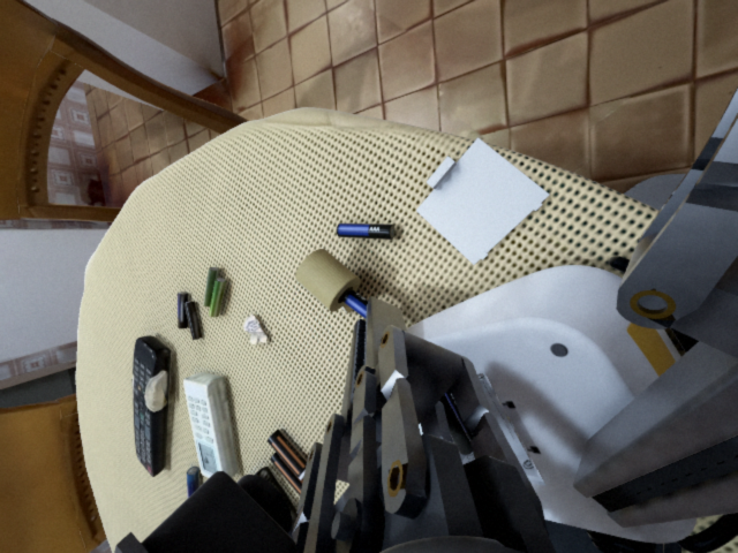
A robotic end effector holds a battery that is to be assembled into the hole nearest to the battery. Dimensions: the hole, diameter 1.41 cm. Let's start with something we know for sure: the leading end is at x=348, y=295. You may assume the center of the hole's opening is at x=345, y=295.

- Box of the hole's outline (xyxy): [337, 286, 353, 303]
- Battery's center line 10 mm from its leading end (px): x=359, y=304
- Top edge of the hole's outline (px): x=352, y=286
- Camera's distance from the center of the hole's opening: 18.2 cm
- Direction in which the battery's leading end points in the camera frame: [-0.78, -0.54, 0.32]
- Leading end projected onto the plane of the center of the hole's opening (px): x=346, y=294
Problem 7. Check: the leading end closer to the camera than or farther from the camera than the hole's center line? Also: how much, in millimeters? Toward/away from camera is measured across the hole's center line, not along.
Hard to tell from this view: probably between 5.0 mm closer and 6.0 mm farther. A closer look or another angle would help.
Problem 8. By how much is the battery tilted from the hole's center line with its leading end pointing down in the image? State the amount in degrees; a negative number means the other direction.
4
